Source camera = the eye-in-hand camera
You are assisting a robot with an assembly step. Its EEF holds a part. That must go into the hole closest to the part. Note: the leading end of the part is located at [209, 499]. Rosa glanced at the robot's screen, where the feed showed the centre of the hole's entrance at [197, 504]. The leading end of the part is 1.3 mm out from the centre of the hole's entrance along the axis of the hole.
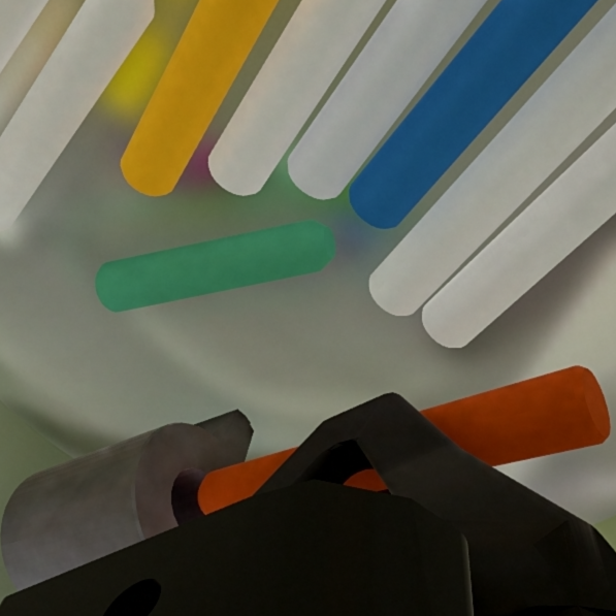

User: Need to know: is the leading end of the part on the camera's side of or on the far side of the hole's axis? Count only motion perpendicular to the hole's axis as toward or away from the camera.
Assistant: far side

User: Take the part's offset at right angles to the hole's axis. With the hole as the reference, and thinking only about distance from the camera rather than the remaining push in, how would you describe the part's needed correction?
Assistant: Closer to the camera

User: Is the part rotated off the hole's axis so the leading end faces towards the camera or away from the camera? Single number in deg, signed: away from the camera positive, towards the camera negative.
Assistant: +0.9
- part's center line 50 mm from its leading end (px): [447, 439]
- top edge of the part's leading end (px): [204, 477]
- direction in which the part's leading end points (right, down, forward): [-0.74, 0.27, 0.61]
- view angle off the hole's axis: 48.5 degrees
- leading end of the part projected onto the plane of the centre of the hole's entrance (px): [204, 500]
